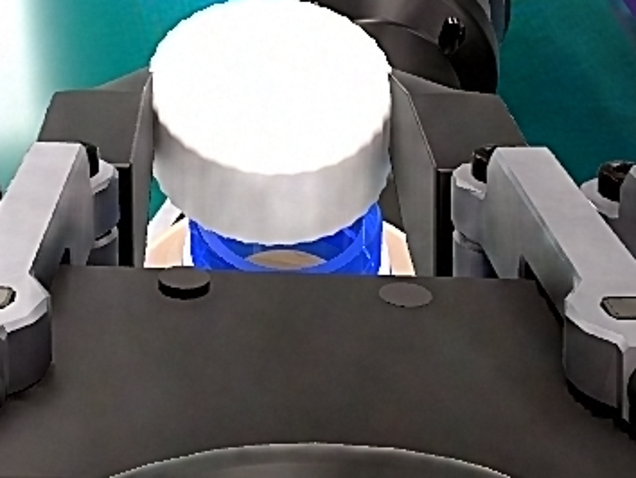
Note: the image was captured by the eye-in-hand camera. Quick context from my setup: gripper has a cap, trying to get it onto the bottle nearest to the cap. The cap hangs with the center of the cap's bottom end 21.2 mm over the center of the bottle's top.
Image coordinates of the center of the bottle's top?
(284, 205)

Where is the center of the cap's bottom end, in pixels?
(269, 149)

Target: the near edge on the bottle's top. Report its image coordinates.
(286, 280)

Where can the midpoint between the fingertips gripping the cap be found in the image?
(268, 85)

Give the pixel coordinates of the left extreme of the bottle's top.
(193, 203)

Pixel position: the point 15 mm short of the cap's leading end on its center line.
(270, 75)

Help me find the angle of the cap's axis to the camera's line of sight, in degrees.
44°

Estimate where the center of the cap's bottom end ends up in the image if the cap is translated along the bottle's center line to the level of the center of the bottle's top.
(271, 246)

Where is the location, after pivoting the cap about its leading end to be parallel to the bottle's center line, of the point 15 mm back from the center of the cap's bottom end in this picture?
(267, 74)

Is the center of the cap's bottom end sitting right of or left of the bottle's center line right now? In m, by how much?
left, 0.0023 m

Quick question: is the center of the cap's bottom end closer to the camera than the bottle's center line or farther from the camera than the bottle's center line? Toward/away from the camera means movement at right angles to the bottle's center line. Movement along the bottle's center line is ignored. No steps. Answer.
closer

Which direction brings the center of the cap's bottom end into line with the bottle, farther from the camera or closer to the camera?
farther

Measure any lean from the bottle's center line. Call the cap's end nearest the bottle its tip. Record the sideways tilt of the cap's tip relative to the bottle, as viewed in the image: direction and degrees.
Left, 2°
